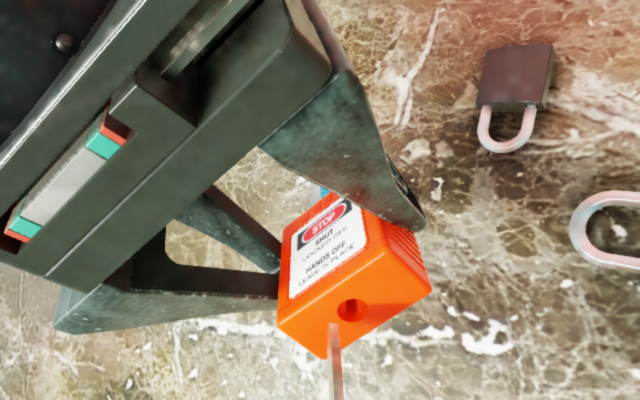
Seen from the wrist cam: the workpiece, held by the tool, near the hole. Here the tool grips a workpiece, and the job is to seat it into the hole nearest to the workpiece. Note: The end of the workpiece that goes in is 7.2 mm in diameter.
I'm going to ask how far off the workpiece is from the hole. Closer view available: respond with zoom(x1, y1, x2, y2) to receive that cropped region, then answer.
zoom(230, 210, 420, 400)
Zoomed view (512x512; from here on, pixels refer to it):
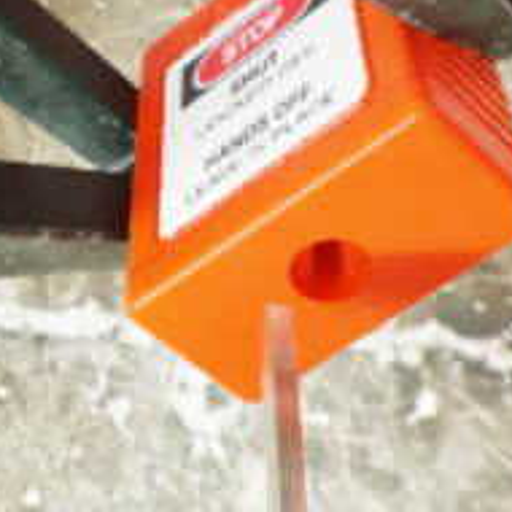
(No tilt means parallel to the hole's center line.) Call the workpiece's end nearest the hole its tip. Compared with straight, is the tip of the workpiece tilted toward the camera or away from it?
The tip is tilted 4.0° away from the camera.
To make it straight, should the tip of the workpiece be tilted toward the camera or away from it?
The tip should be tilted 4.0° toward the camera.
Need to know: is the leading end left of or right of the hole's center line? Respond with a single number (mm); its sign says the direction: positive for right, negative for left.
-6
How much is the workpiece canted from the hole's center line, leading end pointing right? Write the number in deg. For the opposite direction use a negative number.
0.2
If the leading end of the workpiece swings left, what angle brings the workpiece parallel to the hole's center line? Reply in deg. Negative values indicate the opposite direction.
0.2
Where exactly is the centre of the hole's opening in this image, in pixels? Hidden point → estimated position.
(331, 271)
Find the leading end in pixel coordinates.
(275, 315)
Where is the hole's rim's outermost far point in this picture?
(333, 302)
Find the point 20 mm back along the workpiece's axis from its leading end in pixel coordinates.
(286, 489)
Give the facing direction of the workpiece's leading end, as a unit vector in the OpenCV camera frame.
[-0.02, -0.46, 0.89]
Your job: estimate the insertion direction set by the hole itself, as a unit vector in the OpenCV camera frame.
[-0.03, -0.52, 0.85]
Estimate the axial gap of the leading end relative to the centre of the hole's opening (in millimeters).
5 mm
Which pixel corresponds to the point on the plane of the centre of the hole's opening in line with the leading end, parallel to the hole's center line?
(272, 273)
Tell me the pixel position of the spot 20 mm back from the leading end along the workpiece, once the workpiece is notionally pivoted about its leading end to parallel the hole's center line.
(288, 501)
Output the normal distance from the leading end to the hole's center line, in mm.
6 mm
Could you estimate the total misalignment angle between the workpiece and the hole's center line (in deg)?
4.0°
